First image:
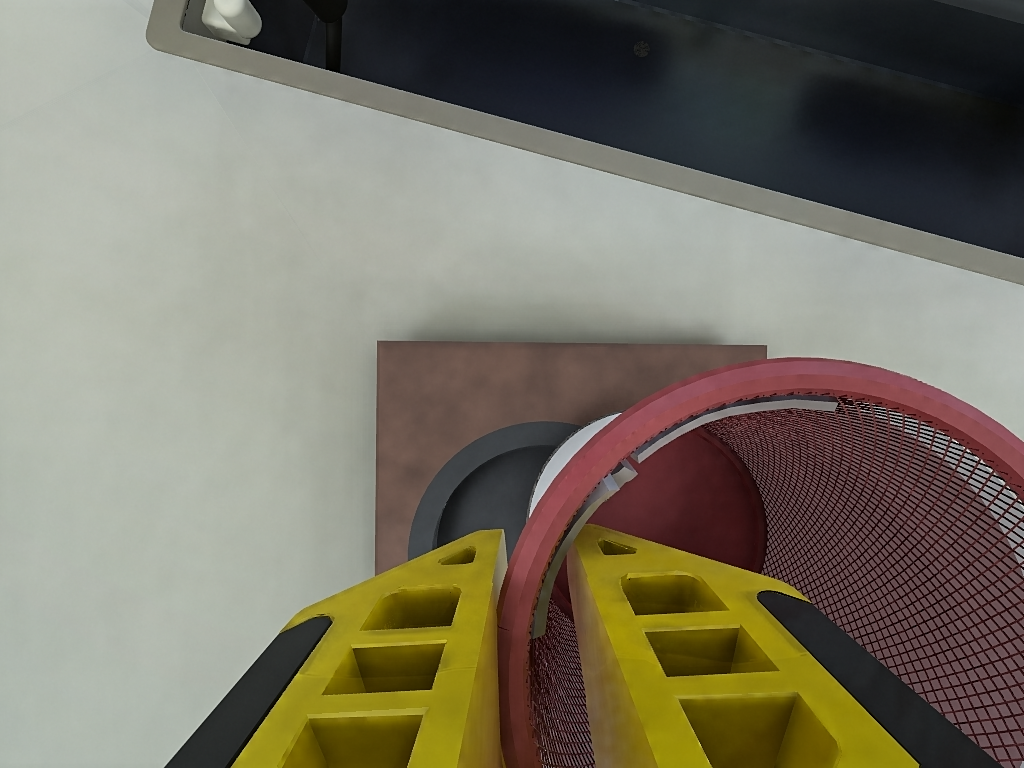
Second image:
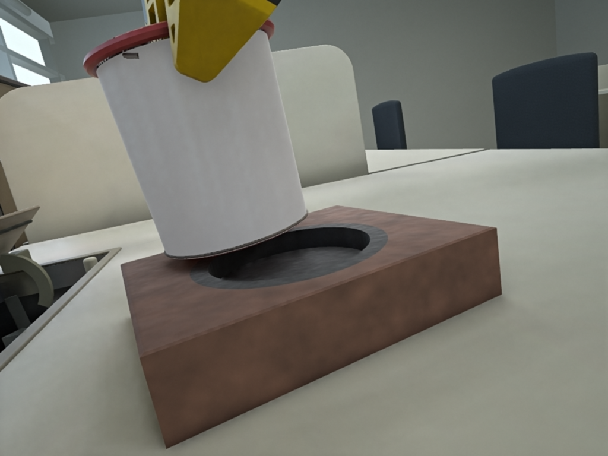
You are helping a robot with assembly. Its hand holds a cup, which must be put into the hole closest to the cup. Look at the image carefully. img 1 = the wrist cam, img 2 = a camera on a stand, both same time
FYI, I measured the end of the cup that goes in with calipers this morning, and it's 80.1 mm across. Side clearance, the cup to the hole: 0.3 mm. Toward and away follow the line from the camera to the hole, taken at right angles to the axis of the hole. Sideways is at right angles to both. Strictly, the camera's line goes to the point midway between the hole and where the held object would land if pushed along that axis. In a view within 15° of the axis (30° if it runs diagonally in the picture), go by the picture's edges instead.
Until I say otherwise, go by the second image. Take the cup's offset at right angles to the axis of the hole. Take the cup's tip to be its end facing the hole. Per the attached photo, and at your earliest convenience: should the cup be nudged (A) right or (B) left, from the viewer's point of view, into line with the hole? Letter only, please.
A
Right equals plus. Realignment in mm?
23.7 mm
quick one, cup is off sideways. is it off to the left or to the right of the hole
to the left
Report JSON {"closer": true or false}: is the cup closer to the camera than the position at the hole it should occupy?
{"closer": false}
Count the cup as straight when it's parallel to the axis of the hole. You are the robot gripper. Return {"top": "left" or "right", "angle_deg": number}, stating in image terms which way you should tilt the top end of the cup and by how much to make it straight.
{"top": "right", "angle_deg": 4}
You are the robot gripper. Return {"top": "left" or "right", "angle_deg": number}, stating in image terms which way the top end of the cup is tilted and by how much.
{"top": "left", "angle_deg": 4}
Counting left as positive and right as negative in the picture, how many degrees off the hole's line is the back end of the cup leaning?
4°
